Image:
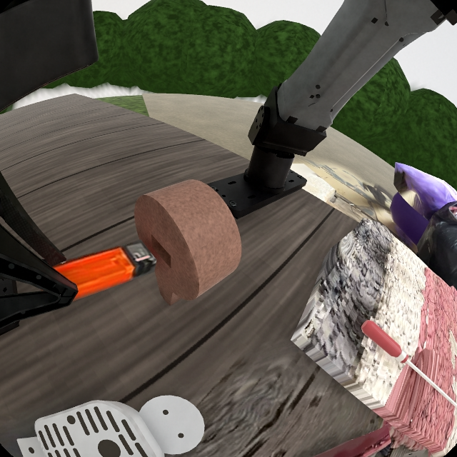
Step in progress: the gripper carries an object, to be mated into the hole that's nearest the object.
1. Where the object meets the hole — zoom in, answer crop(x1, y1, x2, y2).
crop(50, 190, 200, 340)
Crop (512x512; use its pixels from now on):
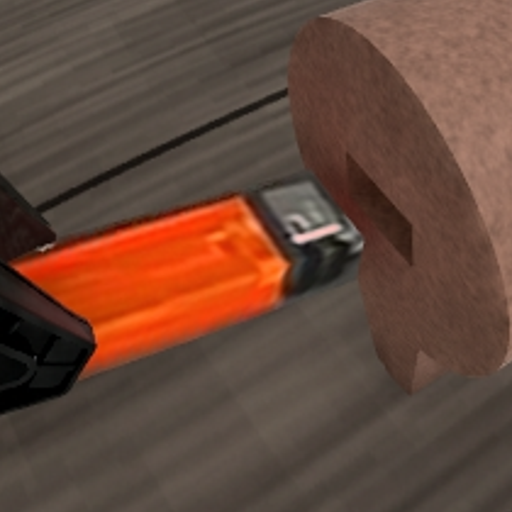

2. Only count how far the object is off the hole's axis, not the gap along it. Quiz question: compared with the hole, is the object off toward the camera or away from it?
Away from it

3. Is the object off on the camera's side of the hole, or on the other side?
the other side

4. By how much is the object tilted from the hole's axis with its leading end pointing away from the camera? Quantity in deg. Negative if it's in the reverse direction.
10

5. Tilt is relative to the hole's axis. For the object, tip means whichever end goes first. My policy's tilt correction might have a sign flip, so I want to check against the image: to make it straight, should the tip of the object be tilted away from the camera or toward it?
The tip should be tilted toward the camera.

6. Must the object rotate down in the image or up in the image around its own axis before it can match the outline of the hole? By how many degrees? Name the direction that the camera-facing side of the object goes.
1° up

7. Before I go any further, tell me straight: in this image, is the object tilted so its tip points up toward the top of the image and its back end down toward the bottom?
No

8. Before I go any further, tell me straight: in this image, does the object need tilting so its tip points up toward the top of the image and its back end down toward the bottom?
Yes

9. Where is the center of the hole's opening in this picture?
(378,208)

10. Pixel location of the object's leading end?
(332,224)

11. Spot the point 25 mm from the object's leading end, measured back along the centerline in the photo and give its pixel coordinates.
(224,258)

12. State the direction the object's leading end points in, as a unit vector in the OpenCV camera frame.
[0.63, -0.20, 0.75]

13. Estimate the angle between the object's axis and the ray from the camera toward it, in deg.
64

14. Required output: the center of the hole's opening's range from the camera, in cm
14.3 cm

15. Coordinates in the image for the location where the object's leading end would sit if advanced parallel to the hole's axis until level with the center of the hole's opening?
(352,213)

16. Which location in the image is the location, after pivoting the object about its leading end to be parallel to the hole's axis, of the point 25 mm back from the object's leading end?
(228,278)
